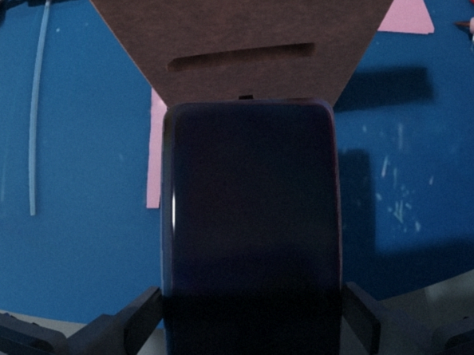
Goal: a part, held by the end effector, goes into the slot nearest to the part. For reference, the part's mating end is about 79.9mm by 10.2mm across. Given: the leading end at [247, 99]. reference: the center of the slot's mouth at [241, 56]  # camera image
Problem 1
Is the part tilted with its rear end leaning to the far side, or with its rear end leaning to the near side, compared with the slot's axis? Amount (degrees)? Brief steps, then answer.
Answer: If it were straight, the part would be seen about 68° from end-on
It's seen about 69° from end-on
Its rear end leans 69 - 68 = 1° to the far side, so its leading end points to the near side
So: Far side, 1°
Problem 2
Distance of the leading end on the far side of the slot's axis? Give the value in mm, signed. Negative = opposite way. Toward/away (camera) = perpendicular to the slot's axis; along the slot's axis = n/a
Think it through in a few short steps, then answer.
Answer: Leading end at [247, 99], slot at [241, 56]
Gap along the axis ≈ 30.7 mm
Pushed straight in, it lands at [241, 43]
Its miss has a component of 12.8 px to the near side
Scale that way ≈ 0.98 px/mm
Offset = 12.8 / 0.98 = 13.1 mm
So: -13.1
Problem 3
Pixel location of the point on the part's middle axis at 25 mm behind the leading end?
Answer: [249, 152]
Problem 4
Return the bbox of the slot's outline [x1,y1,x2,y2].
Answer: [166, 42, 318, 71]
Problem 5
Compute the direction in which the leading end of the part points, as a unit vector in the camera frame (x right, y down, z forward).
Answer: [-0.02, -0.96, 0.29]
